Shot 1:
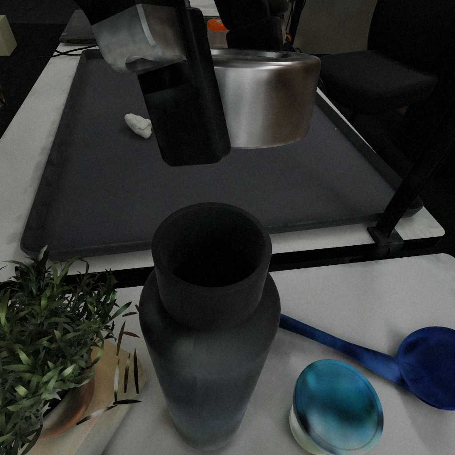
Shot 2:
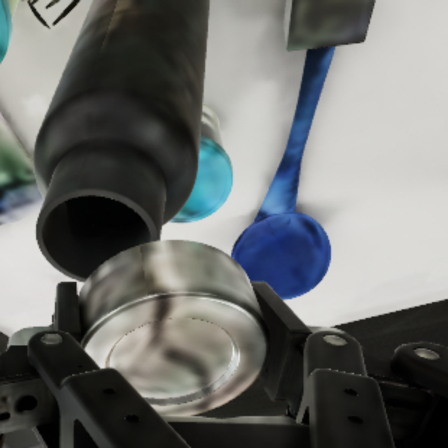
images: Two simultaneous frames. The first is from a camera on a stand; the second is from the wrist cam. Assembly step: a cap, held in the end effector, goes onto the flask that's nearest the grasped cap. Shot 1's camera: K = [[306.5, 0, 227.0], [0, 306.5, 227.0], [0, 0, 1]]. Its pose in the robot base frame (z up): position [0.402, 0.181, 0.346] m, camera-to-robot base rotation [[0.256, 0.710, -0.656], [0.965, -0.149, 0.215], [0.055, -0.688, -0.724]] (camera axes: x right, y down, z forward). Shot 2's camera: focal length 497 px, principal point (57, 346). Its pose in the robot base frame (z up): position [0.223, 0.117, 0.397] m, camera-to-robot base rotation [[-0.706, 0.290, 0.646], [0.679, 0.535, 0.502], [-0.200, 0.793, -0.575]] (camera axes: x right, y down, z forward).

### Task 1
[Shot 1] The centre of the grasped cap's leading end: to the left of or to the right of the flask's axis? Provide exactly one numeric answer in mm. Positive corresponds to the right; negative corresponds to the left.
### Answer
5.6
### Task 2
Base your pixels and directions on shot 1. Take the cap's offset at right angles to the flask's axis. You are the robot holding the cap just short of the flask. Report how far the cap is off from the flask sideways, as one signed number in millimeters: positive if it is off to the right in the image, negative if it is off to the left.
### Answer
+5.6 mm
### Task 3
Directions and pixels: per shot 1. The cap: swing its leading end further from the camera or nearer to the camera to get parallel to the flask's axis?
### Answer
Further
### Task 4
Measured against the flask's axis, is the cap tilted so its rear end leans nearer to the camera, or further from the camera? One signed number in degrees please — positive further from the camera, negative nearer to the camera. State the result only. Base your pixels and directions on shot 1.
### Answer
13
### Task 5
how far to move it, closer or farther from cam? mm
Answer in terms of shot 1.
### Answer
closer, 27.1 mm
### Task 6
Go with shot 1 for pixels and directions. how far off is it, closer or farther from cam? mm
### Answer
farther, 27.1 mm
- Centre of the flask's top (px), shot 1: (212, 241)
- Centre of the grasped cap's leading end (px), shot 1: (233, 124)
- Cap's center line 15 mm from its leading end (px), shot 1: (235, 80)
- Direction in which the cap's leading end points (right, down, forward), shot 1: [-0.03, 0.83, 0.55]
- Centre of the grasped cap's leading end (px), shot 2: (161, 311)
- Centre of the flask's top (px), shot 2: (96, 242)
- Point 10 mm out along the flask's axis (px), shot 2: (91, 260)
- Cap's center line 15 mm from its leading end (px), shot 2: (167, 345)
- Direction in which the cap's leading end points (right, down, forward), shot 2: [0.01, -0.73, 0.69]
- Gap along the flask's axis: 36.6 mm
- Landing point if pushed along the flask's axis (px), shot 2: (169, 236)
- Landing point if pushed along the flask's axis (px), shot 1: (227, 198)
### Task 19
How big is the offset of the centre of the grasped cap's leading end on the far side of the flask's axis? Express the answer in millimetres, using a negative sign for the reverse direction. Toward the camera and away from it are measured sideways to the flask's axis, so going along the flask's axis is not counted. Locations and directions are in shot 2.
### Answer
-7.9
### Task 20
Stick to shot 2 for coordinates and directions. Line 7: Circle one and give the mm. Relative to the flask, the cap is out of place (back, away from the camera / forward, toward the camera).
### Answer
Forward, toward the camera, 7.9 mm
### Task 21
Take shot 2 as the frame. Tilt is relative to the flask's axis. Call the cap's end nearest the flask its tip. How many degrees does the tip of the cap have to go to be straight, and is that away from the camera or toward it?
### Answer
8°, toward the camera
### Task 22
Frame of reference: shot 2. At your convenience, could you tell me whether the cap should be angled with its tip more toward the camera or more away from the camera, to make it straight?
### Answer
Toward
